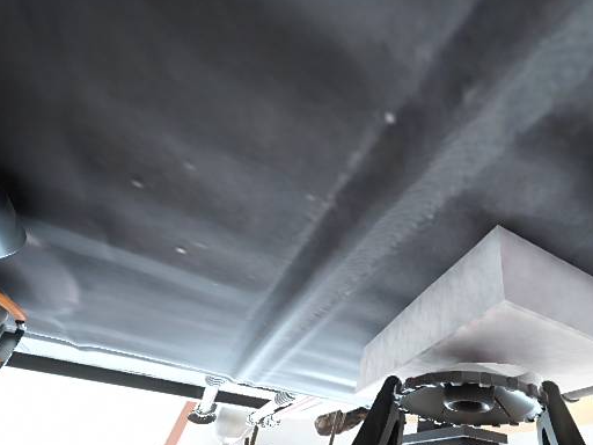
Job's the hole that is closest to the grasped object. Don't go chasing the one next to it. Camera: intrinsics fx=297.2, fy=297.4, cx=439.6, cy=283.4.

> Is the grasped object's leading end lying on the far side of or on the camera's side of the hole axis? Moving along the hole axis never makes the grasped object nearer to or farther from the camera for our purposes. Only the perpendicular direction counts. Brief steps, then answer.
Leading end at [469, 368], hole at [486, 382]
Gap along the axis ≈ 1.2 mm
Pushed straight in, it lands at [469, 365]
Its miss has a component of 17.5 px towards the camera
Scale that way ≈ 0.82 px/mm
Offset = 17.5 / 0.82 = 21.3 mm
So: camera's side

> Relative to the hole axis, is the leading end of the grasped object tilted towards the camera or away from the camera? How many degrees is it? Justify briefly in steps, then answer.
If it were straight, the grasped object would be seen about 70° from end-on
It's seen about 68° from end-on
Its rear end leans 70 - 68 = 2° towards the camera, so its leading end points away from the camera
So: 2 degrees away
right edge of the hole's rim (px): [542, 383]
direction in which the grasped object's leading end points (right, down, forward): [0.07, -0.79, 0.61]
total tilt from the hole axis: 3 degrees
